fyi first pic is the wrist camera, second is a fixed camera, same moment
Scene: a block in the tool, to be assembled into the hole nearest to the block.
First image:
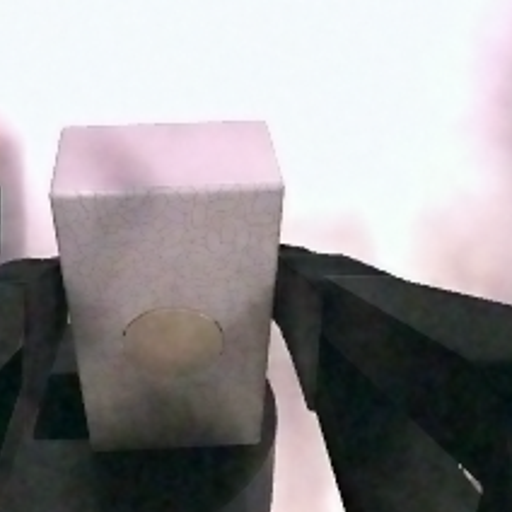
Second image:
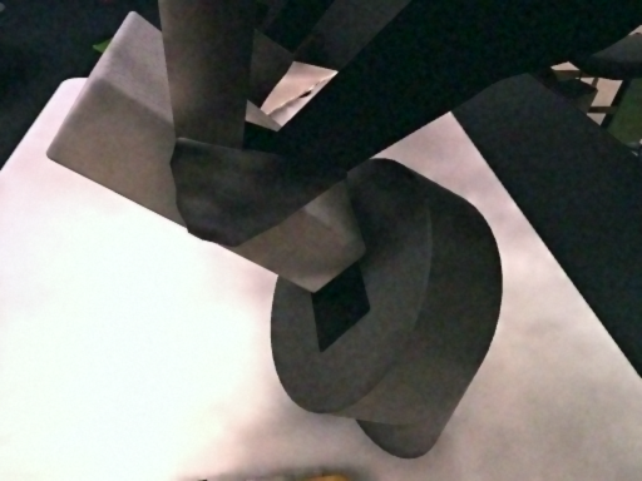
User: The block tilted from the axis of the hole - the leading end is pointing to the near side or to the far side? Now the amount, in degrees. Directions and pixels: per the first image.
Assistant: 11 degrees to the far side
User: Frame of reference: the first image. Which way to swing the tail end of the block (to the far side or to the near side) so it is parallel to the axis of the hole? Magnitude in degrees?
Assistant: 11 degrees to the far side
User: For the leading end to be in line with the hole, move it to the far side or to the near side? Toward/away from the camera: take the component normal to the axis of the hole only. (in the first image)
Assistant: far side
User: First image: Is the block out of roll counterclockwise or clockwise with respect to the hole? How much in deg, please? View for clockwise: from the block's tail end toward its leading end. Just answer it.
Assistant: 2 degrees counterclockwise
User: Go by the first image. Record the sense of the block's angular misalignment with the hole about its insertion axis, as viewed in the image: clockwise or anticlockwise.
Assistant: anticlockwise
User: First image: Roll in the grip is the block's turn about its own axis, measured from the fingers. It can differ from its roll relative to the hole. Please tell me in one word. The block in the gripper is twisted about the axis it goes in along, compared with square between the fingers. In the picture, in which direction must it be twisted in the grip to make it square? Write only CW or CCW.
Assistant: CW
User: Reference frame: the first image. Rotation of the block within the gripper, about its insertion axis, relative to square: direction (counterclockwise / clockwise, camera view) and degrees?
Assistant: counterclockwise, 2°
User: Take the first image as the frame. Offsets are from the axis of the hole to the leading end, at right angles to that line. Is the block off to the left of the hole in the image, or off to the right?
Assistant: It's off to the right.
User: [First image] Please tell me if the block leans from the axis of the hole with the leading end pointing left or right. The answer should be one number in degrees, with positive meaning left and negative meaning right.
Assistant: -1
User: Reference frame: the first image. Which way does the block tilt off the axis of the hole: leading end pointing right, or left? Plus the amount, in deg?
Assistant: 1 degree right
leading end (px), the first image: (174, 409)
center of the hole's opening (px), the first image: (121, 402)
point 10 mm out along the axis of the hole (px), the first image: (118, 369)
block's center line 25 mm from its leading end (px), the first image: (172, 335)
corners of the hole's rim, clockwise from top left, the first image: (47, 373), (199, 369), (203, 436), (31, 440)
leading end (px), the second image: (329, 229)
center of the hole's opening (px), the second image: (332, 276)
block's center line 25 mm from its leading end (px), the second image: (263, 186)
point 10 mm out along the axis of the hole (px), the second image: (303, 266)
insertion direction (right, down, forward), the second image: [0.82, 0.32, 0.48]
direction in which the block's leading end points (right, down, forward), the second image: [0.70, 0.43, 0.57]
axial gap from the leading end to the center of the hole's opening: 3 mm
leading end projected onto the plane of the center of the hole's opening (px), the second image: (337, 232)
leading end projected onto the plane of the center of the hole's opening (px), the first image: (174, 419)
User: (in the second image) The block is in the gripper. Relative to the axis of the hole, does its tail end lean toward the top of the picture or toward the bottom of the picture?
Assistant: up
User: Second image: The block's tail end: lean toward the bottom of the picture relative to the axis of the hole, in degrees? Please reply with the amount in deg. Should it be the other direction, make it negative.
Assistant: -9
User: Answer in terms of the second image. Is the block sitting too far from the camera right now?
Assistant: Yes
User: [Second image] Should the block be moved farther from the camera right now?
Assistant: No
